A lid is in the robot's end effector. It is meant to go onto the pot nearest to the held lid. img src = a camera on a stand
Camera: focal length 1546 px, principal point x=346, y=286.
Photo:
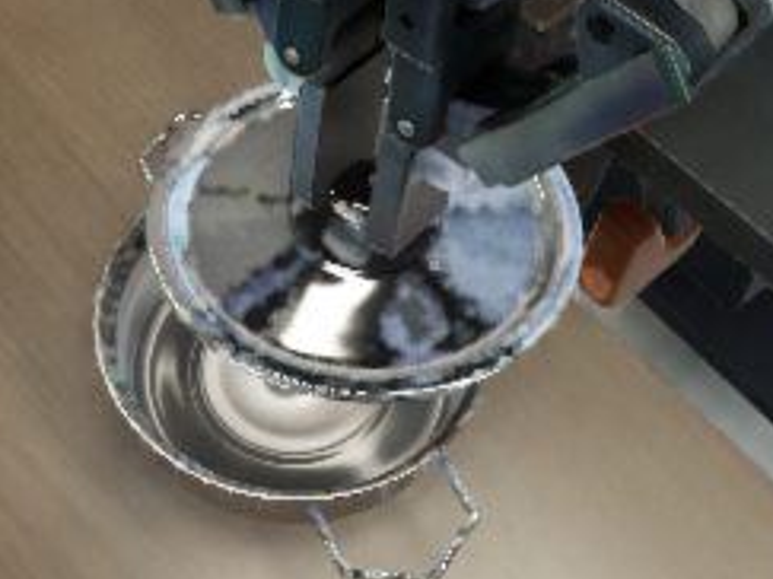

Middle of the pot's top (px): x=297, y=313
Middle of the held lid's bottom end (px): x=364, y=224
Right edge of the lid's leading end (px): x=581, y=241
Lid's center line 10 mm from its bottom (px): x=367, y=195
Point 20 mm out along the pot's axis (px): x=299, y=270
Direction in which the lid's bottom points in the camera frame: [-0.05, 0.62, 0.79]
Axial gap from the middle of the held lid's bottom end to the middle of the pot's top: 36.3 mm
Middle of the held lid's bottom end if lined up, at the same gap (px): x=301, y=231
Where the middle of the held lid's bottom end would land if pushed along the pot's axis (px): x=355, y=306
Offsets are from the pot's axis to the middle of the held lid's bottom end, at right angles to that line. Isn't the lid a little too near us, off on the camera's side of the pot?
No
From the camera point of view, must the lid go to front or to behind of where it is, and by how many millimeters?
To front, 3.5 mm
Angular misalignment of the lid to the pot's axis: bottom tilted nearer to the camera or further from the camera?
Nearer
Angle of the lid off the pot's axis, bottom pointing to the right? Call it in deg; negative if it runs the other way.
0.5
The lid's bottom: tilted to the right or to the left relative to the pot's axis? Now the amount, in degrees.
Right, 0.5°
